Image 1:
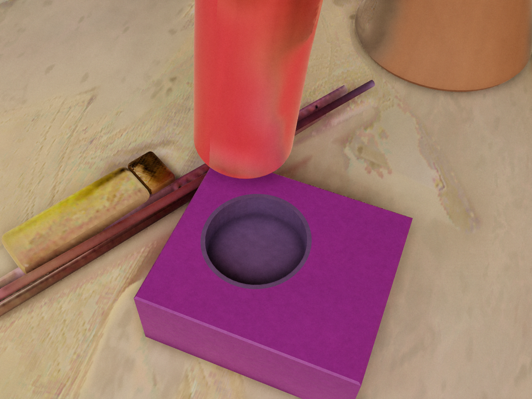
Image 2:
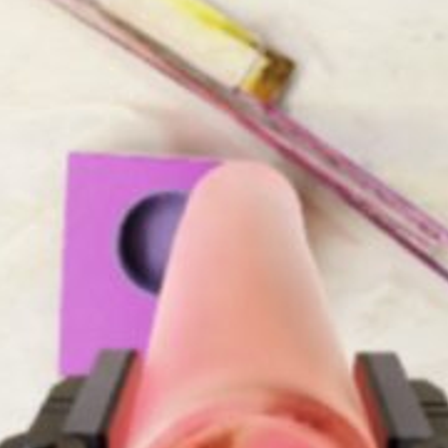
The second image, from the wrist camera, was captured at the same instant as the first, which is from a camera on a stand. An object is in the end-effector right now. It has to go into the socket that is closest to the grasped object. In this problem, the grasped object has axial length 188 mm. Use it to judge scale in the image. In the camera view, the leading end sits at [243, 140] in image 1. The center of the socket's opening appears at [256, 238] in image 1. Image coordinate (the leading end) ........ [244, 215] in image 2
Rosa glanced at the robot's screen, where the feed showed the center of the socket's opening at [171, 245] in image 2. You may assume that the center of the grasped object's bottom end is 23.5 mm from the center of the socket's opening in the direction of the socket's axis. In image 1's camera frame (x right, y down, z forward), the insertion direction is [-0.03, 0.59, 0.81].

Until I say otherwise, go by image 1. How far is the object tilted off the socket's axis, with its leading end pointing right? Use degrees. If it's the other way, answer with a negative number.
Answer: -5
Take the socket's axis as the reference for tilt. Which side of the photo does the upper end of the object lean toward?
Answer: The right.
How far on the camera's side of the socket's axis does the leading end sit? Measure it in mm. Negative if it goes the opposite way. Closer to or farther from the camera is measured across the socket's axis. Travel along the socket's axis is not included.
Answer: -28
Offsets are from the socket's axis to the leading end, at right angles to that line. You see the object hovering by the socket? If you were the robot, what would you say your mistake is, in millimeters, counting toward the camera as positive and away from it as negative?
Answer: -28 mm
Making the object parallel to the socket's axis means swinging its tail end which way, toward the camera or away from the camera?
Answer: away
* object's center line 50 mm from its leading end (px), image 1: [256, 34]
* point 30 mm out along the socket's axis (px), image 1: [257, 190]
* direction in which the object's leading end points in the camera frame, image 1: [-0.11, 0.56, 0.82]
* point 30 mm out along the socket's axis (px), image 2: [165, 259]
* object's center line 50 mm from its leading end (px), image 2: [246, 253]
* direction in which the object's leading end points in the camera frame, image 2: [0.00, -0.30, 0.95]
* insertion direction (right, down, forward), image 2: [0.00, -0.22, 0.98]
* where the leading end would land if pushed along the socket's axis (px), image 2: [242, 207]
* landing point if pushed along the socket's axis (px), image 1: [243, 179]
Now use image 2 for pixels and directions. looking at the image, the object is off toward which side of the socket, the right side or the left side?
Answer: the right side
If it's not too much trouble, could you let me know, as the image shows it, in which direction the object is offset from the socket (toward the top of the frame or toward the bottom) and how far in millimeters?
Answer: Toward the top of the frame, 13 mm
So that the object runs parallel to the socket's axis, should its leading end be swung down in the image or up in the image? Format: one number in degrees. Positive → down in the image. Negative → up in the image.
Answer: 5
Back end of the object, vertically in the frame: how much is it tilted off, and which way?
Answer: 5°, down
